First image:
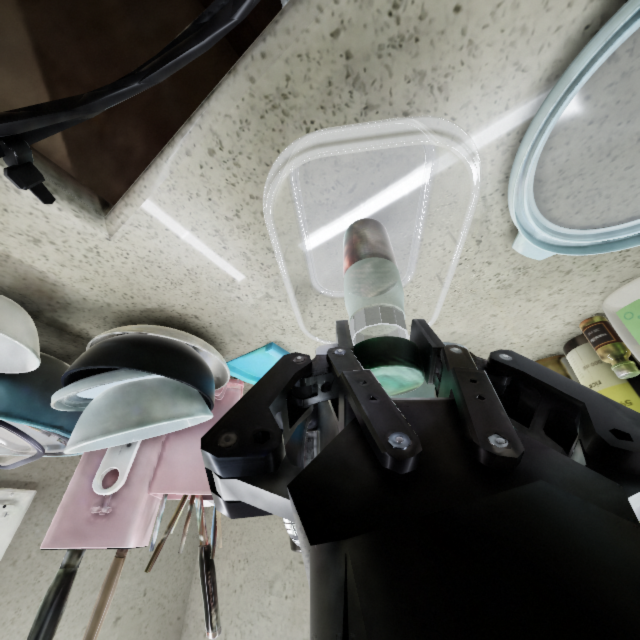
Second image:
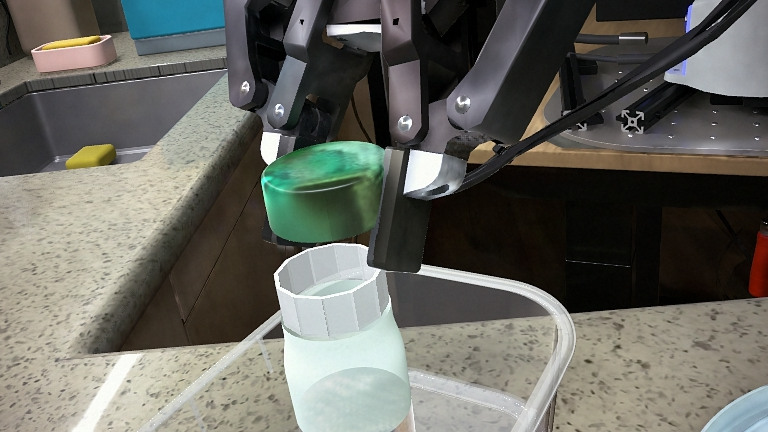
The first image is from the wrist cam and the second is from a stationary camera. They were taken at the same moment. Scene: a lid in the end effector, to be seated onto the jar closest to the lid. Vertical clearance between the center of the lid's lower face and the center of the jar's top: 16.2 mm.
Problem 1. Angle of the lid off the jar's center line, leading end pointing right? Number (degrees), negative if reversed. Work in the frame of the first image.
0

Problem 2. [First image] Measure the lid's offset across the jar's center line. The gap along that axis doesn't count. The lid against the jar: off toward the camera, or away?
toward the camera
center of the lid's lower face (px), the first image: [382, 355]
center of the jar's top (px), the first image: [379, 339]
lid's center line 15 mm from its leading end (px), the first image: [385, 379]
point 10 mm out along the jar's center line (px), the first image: [381, 353]
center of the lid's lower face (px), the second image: [333, 213]
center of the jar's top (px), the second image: [328, 269]
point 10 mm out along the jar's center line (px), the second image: [323, 242]
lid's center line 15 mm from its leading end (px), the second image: [325, 170]
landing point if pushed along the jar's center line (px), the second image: [340, 256]
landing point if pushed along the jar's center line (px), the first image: [378, 332]

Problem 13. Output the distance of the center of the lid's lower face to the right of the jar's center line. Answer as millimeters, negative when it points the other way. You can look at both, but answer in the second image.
4.6
